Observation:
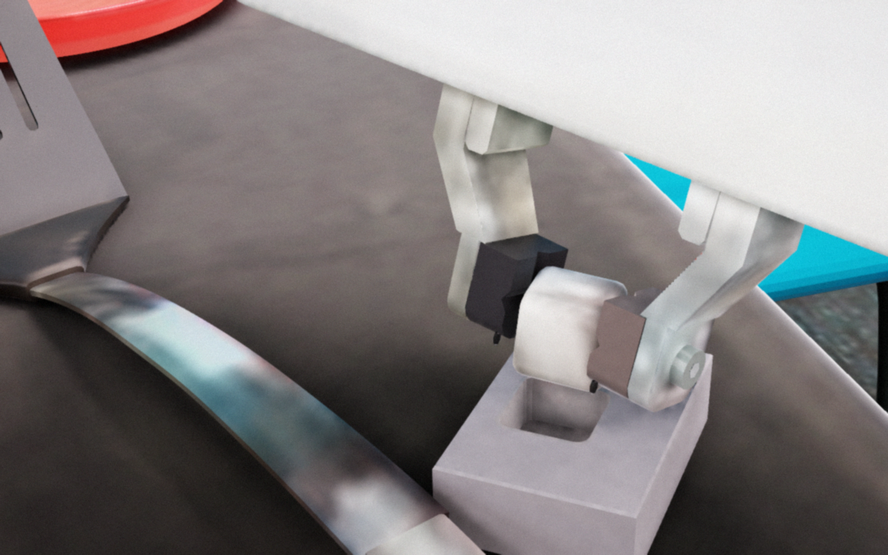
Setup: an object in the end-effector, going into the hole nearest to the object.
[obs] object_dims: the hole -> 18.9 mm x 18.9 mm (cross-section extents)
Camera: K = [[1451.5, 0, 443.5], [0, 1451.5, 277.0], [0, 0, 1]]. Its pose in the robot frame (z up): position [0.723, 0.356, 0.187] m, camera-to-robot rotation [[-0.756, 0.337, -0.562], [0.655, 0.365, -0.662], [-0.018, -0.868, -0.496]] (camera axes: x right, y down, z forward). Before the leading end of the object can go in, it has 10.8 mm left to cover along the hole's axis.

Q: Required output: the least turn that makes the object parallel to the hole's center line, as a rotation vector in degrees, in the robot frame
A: [2, 6, 0]
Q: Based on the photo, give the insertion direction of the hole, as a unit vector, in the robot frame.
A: [0.00, 0.00, -1.00]
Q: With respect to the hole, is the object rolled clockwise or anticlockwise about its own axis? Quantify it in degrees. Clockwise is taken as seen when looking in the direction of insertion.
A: anticlockwise, 4°
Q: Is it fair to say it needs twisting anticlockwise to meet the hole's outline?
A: No
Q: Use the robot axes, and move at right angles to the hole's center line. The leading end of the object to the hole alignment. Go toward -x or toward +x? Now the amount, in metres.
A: +x, 0.0001 m
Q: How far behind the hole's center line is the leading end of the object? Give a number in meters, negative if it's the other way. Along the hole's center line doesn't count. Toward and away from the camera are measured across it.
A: -0.0014
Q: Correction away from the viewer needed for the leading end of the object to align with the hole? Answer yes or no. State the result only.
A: yes
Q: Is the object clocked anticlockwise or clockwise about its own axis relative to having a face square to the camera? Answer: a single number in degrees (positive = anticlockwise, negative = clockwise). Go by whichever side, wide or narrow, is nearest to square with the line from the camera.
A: -10
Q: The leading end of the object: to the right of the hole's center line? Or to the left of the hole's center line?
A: right
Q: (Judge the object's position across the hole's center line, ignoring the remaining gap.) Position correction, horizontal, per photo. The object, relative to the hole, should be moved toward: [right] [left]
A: Left
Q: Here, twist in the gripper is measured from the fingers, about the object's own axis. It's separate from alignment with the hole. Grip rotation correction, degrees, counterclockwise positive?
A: -22°
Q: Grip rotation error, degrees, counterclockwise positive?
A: +22°
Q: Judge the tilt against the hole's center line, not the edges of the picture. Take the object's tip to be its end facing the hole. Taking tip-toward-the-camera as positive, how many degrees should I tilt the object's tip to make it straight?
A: -3 degrees
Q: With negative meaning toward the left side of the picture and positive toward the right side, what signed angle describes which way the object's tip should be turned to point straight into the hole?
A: +6°
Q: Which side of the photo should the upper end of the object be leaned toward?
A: The left.
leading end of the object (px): (564, 368)
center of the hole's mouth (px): (555, 408)
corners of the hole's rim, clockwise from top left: (527, 375), (613, 393), (585, 444), (495, 424)
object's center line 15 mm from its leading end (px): (574, 301)
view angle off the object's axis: 60°
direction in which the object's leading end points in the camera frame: [-0.09, 0.88, 0.46]
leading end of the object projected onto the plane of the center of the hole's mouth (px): (562, 412)
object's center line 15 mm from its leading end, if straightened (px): (565, 303)
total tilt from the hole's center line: 7°
